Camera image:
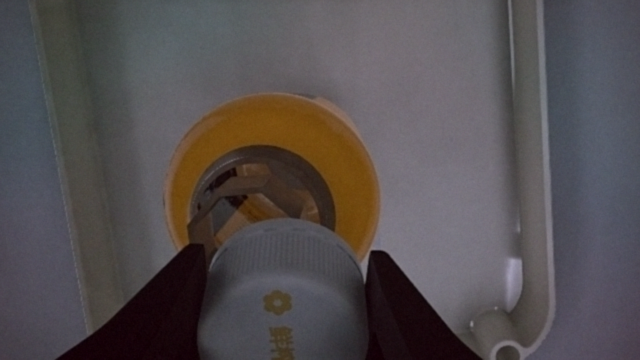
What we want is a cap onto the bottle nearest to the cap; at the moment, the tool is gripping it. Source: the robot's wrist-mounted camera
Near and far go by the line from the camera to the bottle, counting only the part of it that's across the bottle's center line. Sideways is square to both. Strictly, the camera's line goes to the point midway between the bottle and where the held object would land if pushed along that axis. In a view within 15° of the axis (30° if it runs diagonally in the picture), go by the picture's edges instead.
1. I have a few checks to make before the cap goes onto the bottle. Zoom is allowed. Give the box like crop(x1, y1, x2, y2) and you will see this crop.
crop(110, 30, 440, 360)
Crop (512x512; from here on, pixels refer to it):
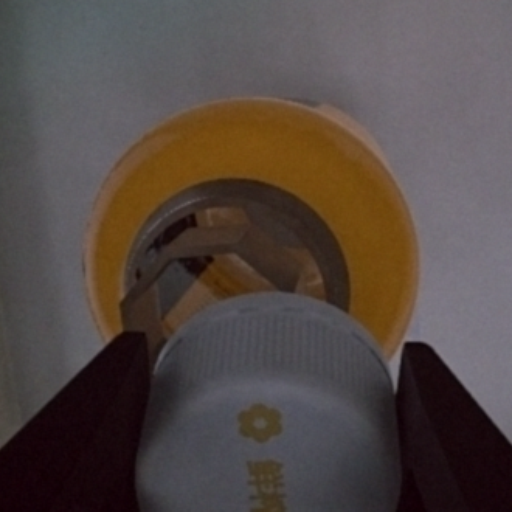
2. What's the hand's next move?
Swing the cap's tail end 10 degrees left and 12 degrees toward the camera, pivoting on its leading end. Move the cap 11.1 mm left and 2.1 mm toward the camera. Then slide it straight on.
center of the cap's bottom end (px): [273, 396]
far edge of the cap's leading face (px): [226, 484]
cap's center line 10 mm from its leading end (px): [270, 444]
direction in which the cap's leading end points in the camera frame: [-0.02, -0.42, 0.91]
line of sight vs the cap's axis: 34 degrees
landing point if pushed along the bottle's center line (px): [278, 379]
